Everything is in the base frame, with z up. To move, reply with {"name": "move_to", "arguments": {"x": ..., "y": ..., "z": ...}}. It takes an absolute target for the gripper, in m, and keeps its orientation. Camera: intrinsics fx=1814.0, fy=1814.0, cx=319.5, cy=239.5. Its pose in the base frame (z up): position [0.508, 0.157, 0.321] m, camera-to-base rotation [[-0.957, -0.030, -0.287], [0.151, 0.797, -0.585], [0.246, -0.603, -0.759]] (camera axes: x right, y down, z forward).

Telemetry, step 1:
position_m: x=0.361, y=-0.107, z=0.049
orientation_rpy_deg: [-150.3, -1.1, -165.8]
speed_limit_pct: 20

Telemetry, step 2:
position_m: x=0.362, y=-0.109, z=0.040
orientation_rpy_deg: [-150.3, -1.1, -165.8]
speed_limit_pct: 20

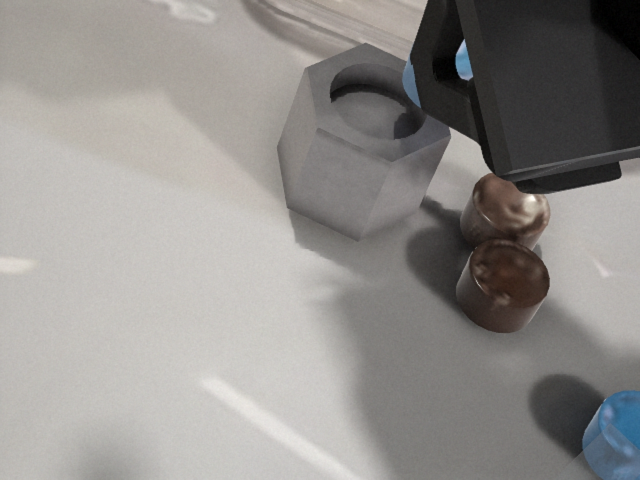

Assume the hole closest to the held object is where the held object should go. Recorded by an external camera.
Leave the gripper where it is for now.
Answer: {"name": "move_to", "arguments": {"x": 0.362, "y": -0.109, "z": 0.040}}

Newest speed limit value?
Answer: 20%
